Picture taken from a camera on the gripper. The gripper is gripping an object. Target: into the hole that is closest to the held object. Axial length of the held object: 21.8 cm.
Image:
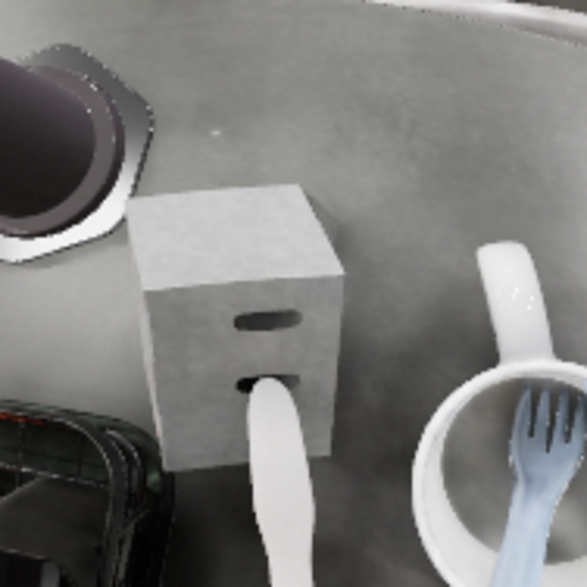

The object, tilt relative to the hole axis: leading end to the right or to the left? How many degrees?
right, 5 degrees
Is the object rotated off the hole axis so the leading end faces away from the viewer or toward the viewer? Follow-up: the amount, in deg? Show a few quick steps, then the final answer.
Leading end at [268, 379]
50 mm back along its center line: [282, 478]
If it were straight, that would be at [303, 493]
The difference has a component of 18.0 px toward the viewer
At about 2.53 px/mm, that's 18.0 / 2.53 = 7.1 mm
Its rear end leans asin(7.1 / 50) = 8° that way, so its leading end points away from the viewer
So: away, 8 degrees
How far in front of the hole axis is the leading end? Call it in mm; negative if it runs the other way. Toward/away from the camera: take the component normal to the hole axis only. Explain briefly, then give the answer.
Leading end at [268, 379], hole at [267, 384]
Gap along the axis ≈ 2.7 mm
Pushed straight in, it lands at [266, 374]
Its miss has a component of 9.6 px toward the viewer
Scale that way ≈ 2.43 px/mm
Offset = 9.6 / 2.43 = 4.0 mm
So: 4.0
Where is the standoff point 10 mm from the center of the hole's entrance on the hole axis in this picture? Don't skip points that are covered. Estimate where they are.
[274, 404]
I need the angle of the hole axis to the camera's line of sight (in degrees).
40 degrees
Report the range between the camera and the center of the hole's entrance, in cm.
29.4 cm
